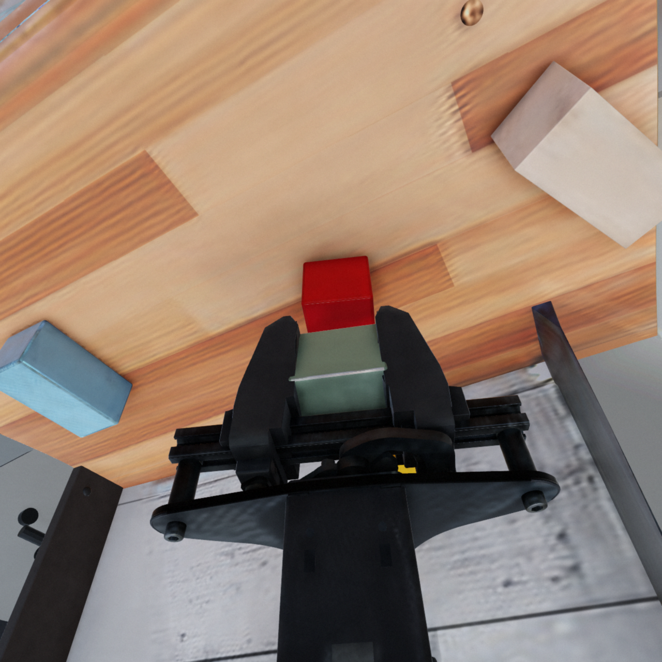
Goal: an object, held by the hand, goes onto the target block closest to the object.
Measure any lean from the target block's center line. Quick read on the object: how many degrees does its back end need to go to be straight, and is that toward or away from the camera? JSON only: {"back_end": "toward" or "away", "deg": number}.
{"back_end": "away", "deg": 16}
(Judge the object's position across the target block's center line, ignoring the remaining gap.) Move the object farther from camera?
Yes
